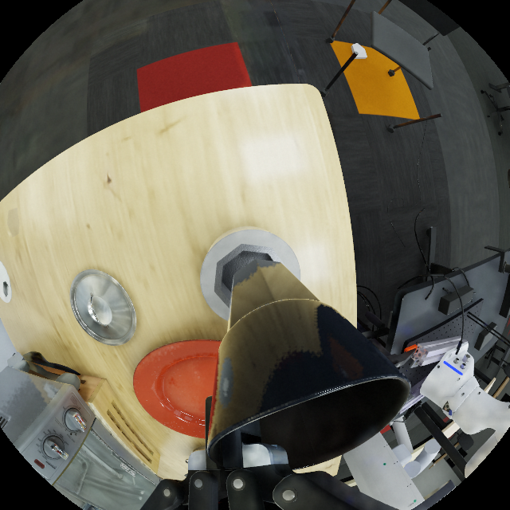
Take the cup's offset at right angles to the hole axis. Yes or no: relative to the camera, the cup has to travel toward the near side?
No
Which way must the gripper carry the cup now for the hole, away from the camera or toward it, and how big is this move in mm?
Away from the camera, 4 mm.
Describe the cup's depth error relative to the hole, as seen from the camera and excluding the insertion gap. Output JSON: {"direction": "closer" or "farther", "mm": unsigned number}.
{"direction": "closer", "mm": 4}
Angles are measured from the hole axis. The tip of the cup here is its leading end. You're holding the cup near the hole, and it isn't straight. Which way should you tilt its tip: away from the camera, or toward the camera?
away
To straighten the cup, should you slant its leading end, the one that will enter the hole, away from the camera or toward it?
away
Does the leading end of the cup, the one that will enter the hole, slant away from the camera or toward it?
toward
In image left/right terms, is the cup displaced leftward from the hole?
No
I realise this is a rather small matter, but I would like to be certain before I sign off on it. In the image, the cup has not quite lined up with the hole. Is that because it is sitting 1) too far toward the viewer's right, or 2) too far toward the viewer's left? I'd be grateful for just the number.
1
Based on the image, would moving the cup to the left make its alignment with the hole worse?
No
